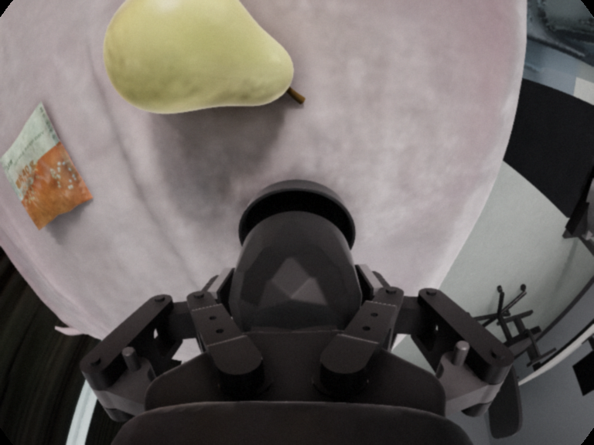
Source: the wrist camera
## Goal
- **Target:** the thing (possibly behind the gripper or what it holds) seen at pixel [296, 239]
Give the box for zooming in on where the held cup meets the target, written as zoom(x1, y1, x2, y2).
zoom(180, 180, 410, 410)
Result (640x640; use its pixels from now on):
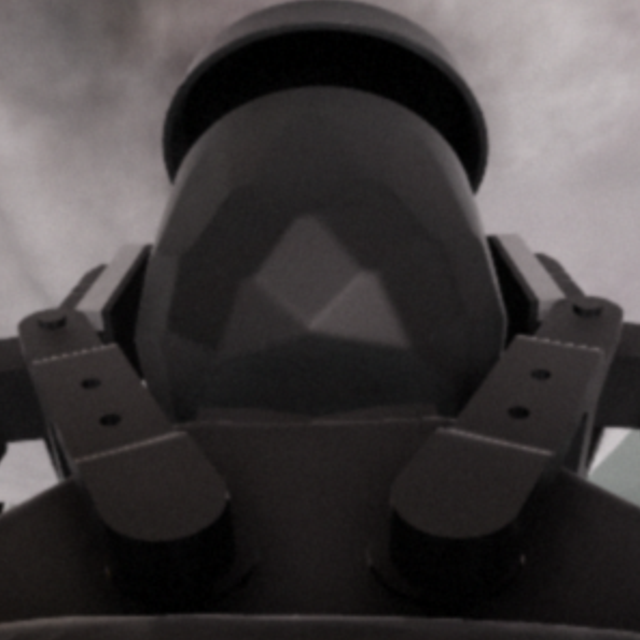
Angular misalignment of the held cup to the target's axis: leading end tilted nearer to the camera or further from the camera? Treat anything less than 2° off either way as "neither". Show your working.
Leading end at [321, 230]
50 mm back along its center line: [321, 371]
If it were straight, that would be at [314, 411]
The difference has a component of 33.1 px nearer to the camera
At about 2.51 px/mm, that's 33.1 / 2.51 = 13.2 mm
Its rear end leans asin(13.2 / 50) = 15° that way, so its leading end points further from the camera
Final answer: Further
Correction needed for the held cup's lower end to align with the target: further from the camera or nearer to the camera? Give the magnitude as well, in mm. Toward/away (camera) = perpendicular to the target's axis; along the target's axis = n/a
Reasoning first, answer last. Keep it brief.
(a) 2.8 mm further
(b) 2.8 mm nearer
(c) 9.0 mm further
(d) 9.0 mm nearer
Leading end at [321, 230], target at [324, 164]
Gap along the axis ≈ 14.4 mm
Pushed straight in, it lands at [322, 190]
Its miss has a component of 25.9 px further from the camera
Scale that way ≈ 2.87 px/mm
Offset = 25.9 / 2.87 = 9.0 mm
Final answer: d
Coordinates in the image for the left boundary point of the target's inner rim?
[171, 158]
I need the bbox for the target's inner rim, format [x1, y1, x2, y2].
[170, 31, 478, 265]
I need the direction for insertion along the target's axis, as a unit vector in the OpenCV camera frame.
[0.02, -0.61, 0.79]
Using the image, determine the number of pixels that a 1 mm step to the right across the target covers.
4.0
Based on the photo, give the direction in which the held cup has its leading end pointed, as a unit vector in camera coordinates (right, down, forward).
[0.00, -0.38, 0.92]
